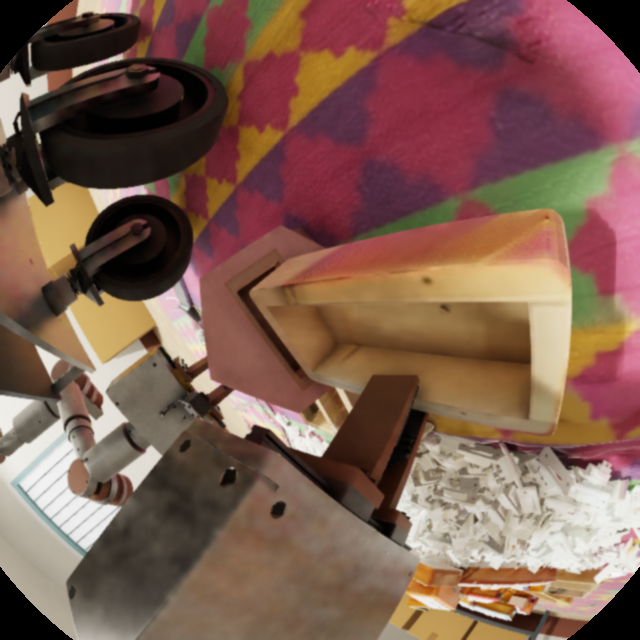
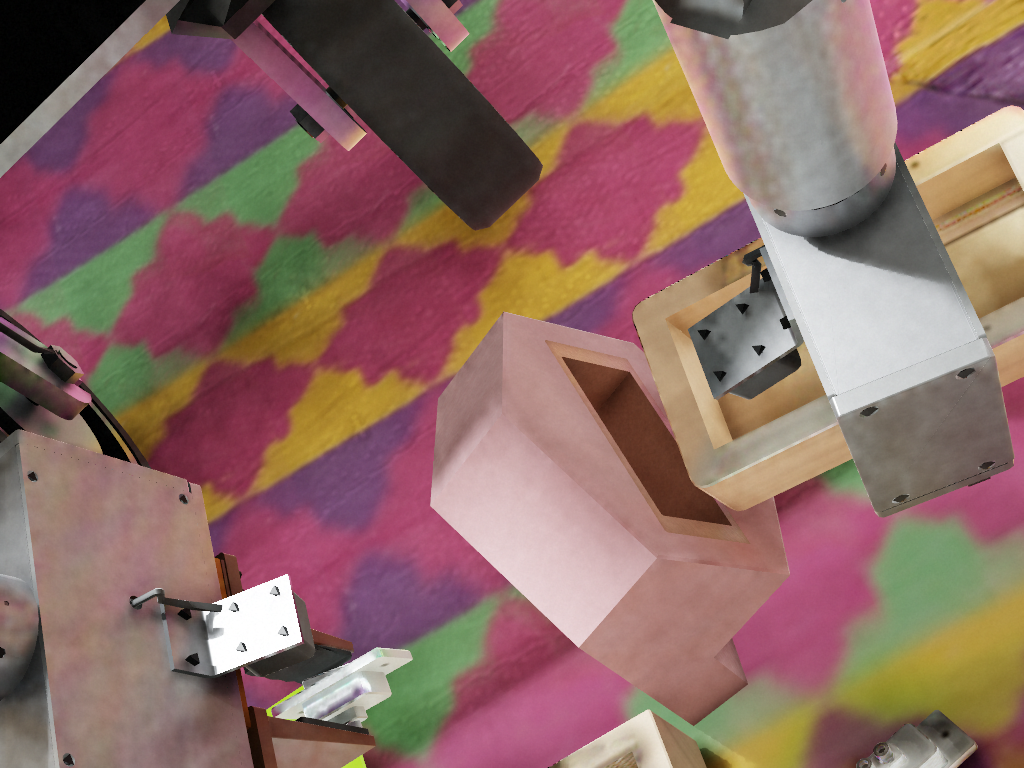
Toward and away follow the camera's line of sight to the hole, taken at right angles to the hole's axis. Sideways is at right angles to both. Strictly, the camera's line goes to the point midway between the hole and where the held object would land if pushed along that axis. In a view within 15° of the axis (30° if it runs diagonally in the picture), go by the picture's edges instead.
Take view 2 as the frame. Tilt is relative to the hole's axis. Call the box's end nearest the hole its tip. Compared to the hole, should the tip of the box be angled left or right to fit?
Right.
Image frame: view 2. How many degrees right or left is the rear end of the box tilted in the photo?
22.4° right.
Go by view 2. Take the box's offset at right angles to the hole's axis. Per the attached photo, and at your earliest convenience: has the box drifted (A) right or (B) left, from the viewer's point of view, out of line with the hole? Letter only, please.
A
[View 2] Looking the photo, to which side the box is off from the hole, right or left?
Right
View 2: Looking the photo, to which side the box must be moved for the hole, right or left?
Left
